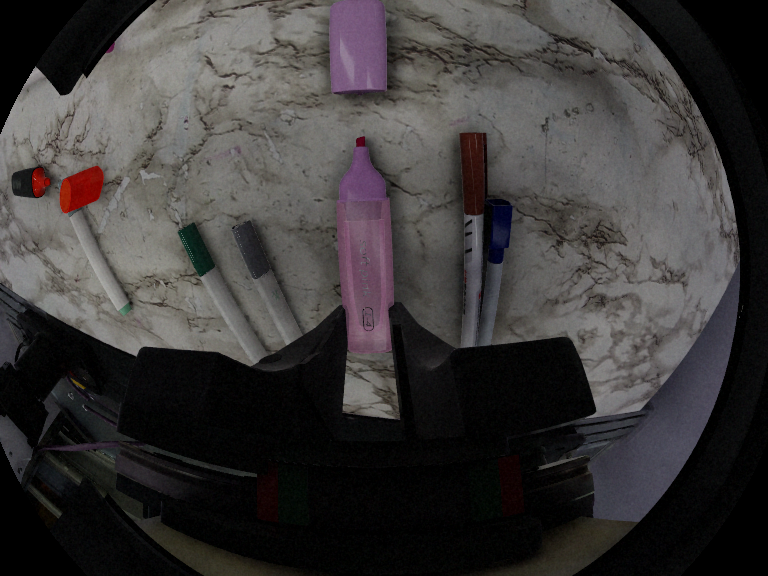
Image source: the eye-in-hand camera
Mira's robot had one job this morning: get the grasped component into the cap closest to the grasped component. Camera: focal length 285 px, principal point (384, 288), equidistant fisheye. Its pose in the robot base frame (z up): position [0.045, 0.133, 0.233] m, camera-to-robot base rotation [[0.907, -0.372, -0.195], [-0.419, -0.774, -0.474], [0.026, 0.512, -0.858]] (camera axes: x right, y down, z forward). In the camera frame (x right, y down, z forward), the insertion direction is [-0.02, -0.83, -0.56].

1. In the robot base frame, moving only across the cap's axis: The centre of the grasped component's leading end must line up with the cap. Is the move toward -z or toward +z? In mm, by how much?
Hard to tell from this view: probably between 5 mm -z and 13 mm +z. A closer look or another angle would help.

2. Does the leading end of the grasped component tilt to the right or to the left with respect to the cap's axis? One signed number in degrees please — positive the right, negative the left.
0
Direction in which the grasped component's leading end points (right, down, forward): [-0.04, -0.95, -0.30]

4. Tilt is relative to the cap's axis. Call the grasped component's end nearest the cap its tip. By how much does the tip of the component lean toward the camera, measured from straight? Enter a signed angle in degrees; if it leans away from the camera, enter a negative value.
-16°

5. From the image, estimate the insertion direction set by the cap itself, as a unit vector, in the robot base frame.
[0.40, 0.91, 0.05]
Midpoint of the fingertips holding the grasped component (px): (368, 301)
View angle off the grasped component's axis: 77°
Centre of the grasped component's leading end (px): (360, 136)
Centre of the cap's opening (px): (359, 91)
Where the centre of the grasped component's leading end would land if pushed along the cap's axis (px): (359, 93)
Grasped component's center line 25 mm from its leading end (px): (362, 187)

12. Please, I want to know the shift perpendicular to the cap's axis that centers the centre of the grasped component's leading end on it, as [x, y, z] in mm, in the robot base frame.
[0.4, -0.5, 6.3]

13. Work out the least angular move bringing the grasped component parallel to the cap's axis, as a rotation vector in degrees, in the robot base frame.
[15, -7, -1]

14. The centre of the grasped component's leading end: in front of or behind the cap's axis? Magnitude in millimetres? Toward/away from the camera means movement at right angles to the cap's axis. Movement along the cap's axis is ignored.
Unclear from this view: probably between 4 mm behind and 23 mm behind. A closer look or another angle would help.
